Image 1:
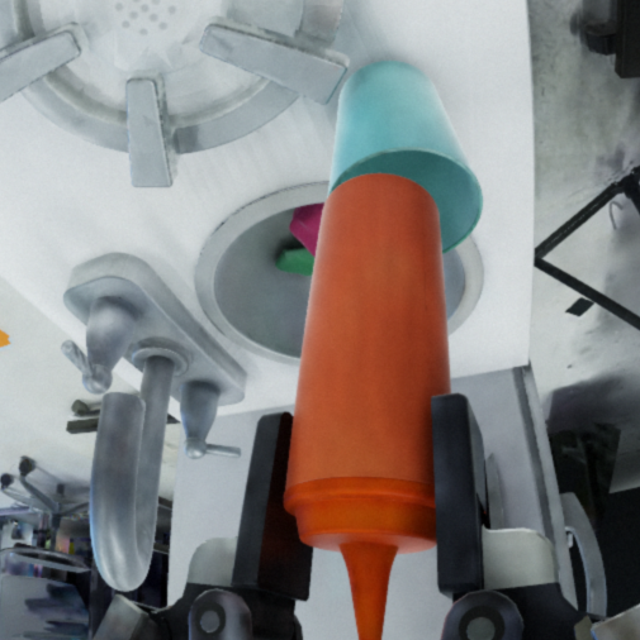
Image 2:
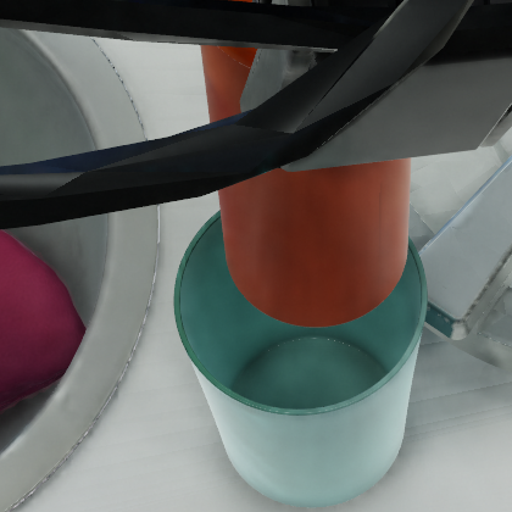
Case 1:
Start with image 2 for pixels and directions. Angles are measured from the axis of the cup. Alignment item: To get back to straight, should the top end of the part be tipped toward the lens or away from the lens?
The top end should be tipped 5° toward the lens.
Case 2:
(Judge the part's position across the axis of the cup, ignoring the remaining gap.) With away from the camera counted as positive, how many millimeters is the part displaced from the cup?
7 mm
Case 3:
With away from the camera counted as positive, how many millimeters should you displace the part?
-7 mm
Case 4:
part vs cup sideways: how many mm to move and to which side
4 mm, left
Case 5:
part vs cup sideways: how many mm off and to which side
4 mm, right
